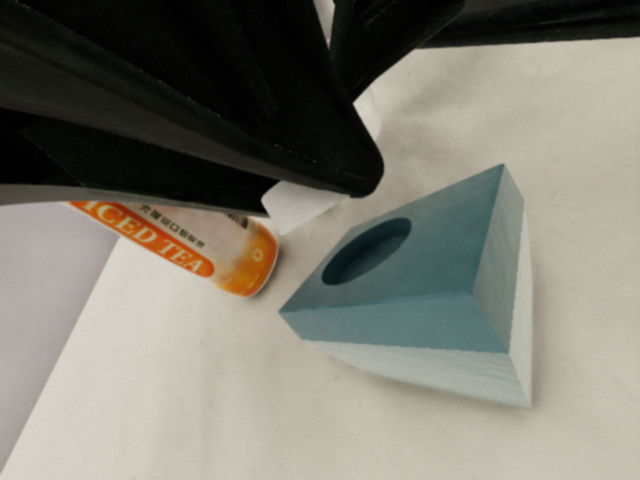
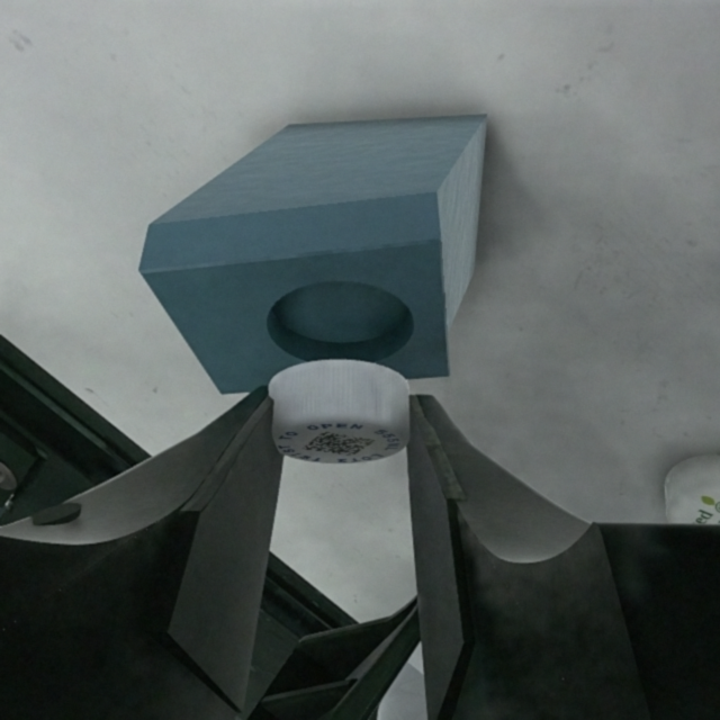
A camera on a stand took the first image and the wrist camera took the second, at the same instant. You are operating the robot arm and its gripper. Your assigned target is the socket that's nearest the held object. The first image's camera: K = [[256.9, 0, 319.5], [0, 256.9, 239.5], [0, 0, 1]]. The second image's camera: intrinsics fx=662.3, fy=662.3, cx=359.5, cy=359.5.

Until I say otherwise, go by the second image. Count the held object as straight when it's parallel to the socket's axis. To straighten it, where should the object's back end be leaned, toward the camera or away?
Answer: It should be leaned toward the camera.

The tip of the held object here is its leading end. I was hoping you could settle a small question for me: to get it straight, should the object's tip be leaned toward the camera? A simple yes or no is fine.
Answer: No

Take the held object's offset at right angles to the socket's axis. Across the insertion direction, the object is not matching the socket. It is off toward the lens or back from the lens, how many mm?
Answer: Toward the lens, 3.8 mm.

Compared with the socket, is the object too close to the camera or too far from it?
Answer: Too close

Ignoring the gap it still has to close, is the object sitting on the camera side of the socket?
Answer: Yes
